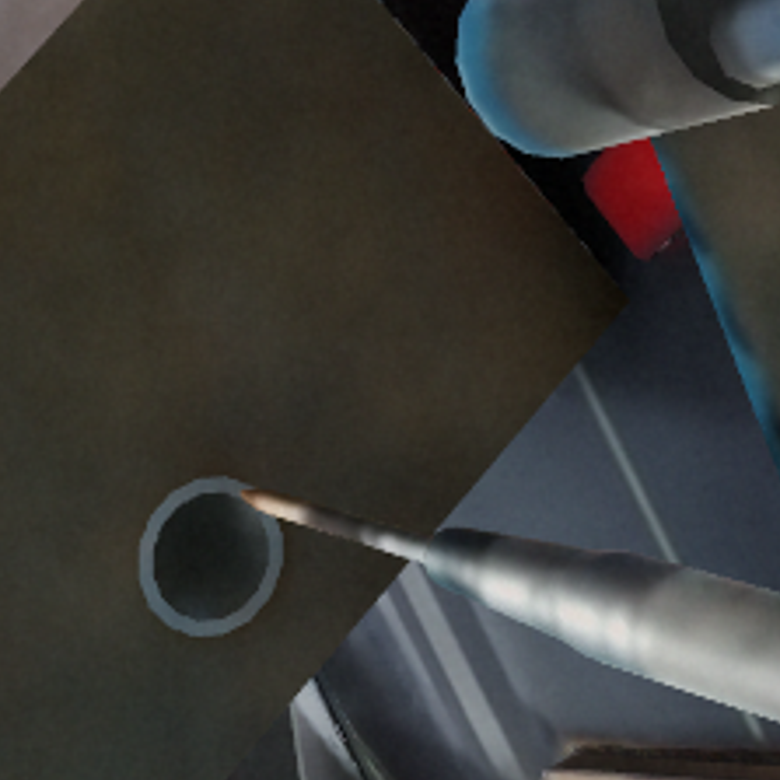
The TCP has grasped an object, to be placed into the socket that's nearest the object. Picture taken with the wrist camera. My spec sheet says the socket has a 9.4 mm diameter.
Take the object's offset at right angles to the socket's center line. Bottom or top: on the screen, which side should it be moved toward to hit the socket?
bottom
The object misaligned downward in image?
No
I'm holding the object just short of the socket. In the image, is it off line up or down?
up
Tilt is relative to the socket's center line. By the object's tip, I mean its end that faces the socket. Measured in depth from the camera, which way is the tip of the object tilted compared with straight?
Toward the camera
